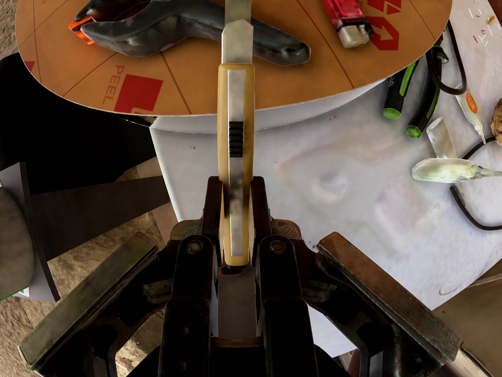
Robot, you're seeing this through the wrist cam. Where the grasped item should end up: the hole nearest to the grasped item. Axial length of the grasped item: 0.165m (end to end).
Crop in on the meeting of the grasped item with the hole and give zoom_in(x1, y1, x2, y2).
zoom_in(160, 170, 280, 290)
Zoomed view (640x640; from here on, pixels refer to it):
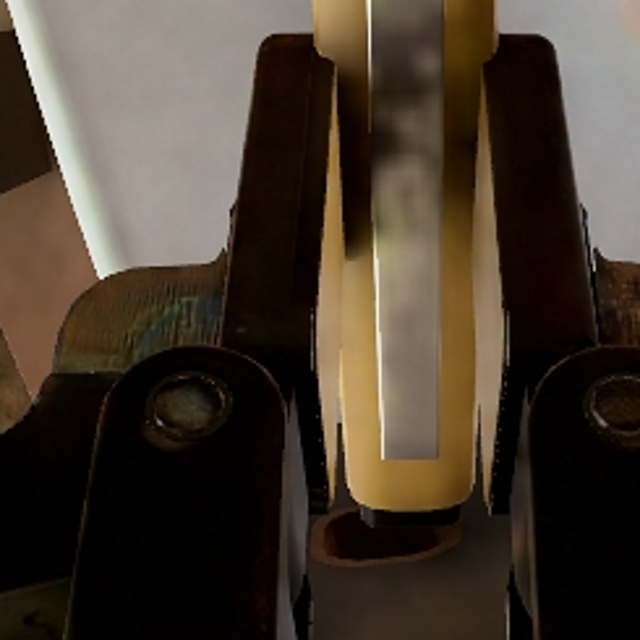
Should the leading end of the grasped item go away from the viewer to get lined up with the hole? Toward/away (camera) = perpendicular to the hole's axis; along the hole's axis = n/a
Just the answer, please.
Yes
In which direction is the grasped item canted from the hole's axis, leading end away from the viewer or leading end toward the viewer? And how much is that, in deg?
14° away
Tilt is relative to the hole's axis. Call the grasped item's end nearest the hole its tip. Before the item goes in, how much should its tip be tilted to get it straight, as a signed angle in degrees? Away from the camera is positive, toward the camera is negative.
-14°
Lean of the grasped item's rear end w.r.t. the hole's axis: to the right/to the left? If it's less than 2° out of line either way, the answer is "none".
Right
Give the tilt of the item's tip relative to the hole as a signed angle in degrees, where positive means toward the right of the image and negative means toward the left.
-7°
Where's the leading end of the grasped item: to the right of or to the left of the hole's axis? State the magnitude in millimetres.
3.6 mm right
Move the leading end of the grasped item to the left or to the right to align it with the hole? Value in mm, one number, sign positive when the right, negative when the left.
-3.6
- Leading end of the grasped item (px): (411, 509)
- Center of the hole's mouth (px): (386, 531)
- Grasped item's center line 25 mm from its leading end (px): (409, 370)
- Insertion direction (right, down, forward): [0.14, 0.91, 0.39]
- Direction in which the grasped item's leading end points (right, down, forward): [-0.03, 0.82, 0.58]
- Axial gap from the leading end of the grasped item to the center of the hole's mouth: 3.8 mm
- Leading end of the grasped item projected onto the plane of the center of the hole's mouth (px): (416, 532)
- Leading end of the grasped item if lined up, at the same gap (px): (380, 509)
